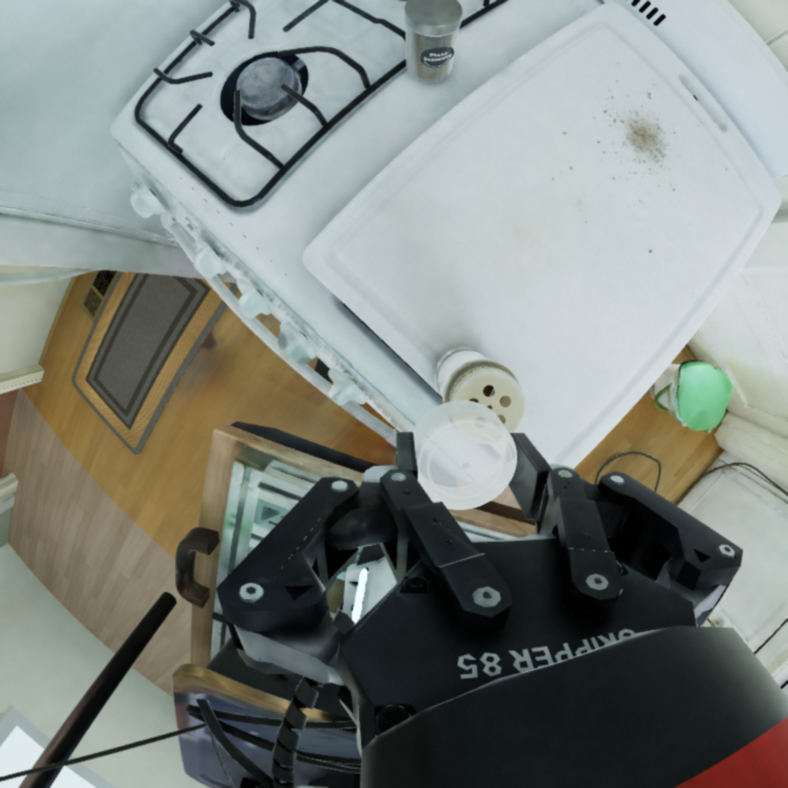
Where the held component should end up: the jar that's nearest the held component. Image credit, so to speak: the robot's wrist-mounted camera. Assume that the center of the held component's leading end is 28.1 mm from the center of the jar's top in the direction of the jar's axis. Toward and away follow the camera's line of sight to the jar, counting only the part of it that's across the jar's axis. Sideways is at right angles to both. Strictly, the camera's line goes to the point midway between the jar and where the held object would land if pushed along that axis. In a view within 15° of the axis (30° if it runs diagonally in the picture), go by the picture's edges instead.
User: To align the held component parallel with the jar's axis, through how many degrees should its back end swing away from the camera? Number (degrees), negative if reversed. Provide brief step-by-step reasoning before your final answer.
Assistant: If it were straight, the held component would be seen about 21° from end-on
It's seen about 28° from end-on
Its back end leans 28 - 21 = 7° away from the camera, so its leading end points towards the camera
So: -7
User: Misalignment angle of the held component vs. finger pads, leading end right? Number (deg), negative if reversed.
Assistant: 0
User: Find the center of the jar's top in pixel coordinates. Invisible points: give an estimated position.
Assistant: (489, 408)
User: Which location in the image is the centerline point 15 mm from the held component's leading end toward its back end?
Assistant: (464, 462)
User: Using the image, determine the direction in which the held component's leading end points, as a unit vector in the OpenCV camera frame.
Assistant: [-0.01, -0.31, 0.95]
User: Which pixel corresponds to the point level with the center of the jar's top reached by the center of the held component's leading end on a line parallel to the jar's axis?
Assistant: (452, 428)
